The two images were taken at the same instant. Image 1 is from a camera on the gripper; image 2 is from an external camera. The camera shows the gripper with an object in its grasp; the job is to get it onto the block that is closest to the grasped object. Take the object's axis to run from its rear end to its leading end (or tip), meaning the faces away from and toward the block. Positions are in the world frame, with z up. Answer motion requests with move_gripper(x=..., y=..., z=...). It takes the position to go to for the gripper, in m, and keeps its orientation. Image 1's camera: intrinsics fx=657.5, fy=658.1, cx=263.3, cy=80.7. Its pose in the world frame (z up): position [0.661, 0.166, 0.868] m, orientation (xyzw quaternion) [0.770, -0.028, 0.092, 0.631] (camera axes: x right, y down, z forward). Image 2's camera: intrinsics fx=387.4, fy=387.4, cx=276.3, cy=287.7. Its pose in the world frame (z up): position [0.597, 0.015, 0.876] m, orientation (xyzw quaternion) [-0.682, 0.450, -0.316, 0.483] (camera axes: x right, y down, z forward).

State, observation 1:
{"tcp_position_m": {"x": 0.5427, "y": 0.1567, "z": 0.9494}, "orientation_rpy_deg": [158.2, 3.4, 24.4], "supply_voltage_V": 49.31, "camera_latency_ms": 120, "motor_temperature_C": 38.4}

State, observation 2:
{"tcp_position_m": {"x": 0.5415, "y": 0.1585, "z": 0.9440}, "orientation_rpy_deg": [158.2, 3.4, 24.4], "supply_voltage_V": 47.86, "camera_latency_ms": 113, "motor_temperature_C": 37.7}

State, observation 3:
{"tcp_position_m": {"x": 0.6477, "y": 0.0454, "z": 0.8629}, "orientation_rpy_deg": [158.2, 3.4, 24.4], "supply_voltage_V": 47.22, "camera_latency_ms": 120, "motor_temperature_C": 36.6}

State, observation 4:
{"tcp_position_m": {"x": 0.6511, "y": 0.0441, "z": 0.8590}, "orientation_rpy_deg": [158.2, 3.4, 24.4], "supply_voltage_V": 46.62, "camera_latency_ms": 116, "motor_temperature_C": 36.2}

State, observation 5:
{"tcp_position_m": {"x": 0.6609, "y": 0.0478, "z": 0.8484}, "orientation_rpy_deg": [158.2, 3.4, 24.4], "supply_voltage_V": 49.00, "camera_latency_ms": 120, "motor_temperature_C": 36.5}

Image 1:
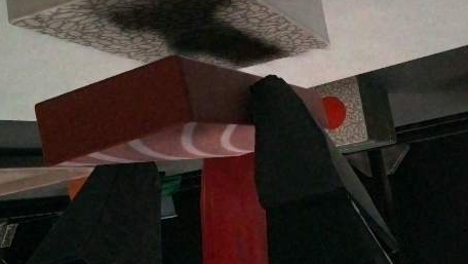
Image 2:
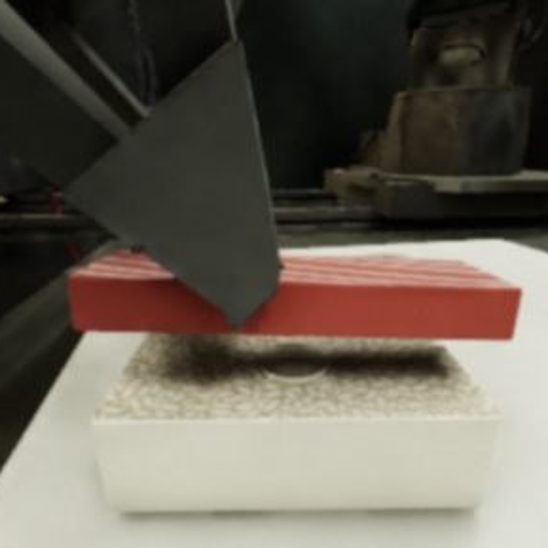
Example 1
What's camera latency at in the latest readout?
120 ms
